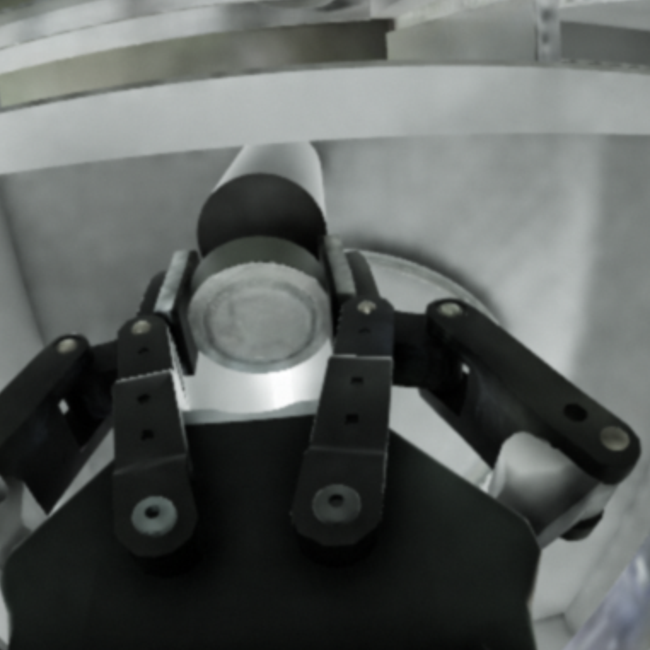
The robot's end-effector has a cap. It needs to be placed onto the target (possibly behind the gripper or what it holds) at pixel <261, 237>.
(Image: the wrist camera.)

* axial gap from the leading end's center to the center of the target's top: 13 mm
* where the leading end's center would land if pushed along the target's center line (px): [263, 276]
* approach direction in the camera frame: [0.03, -0.36, 0.93]
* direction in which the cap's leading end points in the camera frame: [-0.08, -0.54, 0.84]
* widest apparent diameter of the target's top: 132 px
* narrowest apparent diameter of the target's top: 122 px
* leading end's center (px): [259, 294]
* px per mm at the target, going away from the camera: 3.1
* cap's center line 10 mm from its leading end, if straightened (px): [256, 311]
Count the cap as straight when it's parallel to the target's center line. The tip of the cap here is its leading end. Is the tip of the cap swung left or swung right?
It's swung left.
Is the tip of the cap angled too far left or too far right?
Too far left
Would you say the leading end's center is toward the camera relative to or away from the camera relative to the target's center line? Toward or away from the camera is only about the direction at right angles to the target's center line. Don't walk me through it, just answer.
away
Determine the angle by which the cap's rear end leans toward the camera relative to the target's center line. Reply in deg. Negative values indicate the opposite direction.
-10
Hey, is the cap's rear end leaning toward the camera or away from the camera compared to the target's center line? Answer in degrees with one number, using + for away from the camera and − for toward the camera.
10
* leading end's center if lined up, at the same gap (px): [257, 253]
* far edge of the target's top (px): [248, 294]
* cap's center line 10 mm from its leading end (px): [260, 317]
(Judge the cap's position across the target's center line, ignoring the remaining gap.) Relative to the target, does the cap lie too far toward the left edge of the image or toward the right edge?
It lies too far toward the right edge.
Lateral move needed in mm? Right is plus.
-3 mm
